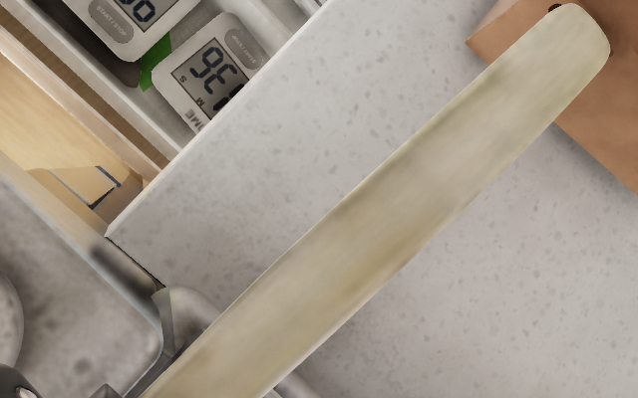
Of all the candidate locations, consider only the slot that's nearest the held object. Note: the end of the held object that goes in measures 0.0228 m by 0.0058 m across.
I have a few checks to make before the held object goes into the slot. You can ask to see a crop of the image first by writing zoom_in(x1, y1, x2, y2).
zoom_in(258, 0, 638, 380)
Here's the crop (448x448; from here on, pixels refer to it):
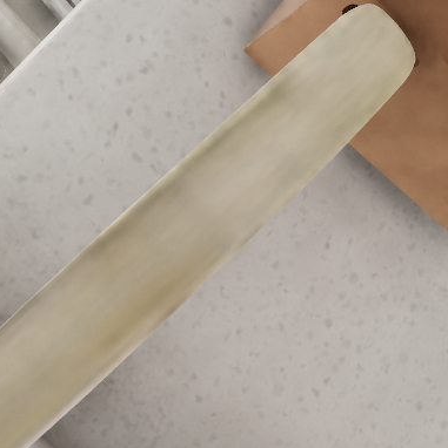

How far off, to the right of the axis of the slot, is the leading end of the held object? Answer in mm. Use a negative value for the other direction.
1.4

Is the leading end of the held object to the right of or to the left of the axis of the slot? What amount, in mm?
1.4 mm right

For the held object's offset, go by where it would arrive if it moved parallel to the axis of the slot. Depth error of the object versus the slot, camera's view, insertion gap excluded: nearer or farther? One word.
nearer

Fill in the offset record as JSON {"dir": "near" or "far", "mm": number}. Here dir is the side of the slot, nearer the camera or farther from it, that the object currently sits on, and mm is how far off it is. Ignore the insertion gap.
{"dir": "near", "mm": 16.5}

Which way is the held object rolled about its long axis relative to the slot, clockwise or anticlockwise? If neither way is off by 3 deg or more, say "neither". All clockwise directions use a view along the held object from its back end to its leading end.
neither

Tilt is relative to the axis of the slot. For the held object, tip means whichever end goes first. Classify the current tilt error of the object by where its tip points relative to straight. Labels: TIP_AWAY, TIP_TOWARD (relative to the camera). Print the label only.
TIP_AWAY

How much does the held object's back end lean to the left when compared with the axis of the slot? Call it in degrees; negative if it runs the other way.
7

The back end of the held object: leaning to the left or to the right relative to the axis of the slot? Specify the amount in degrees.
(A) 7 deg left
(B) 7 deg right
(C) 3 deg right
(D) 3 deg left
A
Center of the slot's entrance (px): (380, 37)
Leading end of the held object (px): (394, 28)
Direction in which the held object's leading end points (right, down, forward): [0.72, -0.66, 0.23]
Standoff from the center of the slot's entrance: 6.3 mm
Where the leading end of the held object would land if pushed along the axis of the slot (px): (408, 9)
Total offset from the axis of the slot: 16.5 mm
